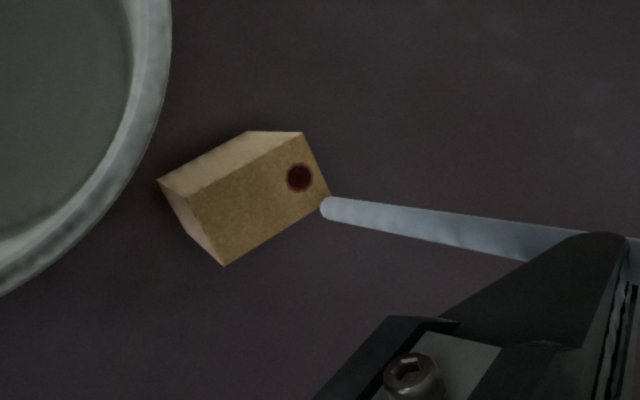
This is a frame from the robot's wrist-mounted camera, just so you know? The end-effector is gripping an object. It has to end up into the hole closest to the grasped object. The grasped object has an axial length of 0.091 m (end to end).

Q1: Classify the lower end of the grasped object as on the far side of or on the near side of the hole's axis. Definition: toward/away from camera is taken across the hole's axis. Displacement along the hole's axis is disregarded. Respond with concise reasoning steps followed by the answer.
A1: Leading end at (328,207), hole at (299,177)
Gap along the axis ≈ 0.9 mm
Pushed straight in, it lands at (327,207)
Its miss has a component of 34.3 px to the far side
Scale that way ≈ 3.3 px/mm
Offset = 34.3 / 3.3 = 10.4 mm
Final answer: Far side

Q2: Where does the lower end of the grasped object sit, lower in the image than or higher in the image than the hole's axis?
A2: Lower

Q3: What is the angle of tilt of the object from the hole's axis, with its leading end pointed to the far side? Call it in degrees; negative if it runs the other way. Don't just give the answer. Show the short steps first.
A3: If it were straight, the object would be seen about 28° from end-on
It's seen about 32° from end-on
Its tail end leans 32 - 28 = 4° to the far side, so its leading end points to the near side
Final answer: -4

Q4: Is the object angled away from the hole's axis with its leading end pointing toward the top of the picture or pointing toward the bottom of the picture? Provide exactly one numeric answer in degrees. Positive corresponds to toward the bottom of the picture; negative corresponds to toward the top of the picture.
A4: 4
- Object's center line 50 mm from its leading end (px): (463,231)
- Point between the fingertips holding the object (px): (615,237)
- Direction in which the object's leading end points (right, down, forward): [-0.51, -0.08, 0.86]
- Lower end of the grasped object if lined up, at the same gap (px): (300,178)
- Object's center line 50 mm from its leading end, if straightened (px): (445,243)
